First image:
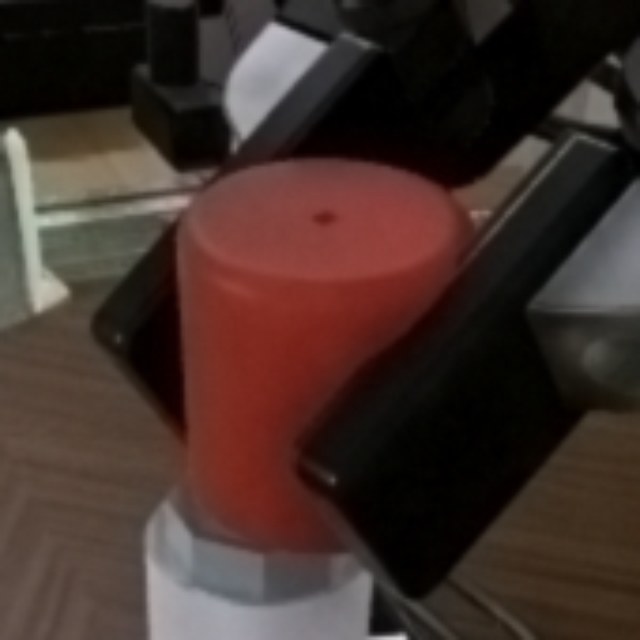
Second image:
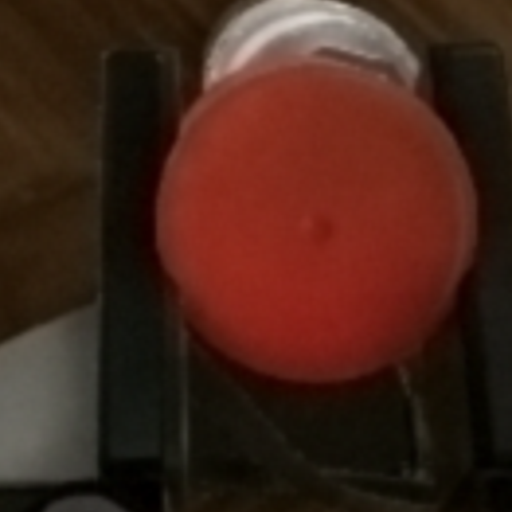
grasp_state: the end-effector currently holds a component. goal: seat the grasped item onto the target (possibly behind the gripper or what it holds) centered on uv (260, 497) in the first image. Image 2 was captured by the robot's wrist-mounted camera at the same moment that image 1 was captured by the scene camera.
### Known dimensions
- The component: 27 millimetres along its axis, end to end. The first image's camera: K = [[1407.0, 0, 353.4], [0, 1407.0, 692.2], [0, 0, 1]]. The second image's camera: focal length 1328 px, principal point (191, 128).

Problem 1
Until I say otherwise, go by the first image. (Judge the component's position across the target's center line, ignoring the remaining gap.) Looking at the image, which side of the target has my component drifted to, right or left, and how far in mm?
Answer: Right, 6.3 mm
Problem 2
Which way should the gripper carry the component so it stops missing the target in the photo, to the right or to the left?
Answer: It should carry it to the left.
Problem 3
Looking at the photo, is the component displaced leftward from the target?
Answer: No
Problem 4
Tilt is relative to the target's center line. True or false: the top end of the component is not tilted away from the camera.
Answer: True
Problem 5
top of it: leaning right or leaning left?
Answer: left
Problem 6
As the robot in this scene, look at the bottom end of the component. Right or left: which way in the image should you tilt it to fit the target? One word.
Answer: left
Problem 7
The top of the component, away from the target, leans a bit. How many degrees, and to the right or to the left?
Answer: 2° to the left
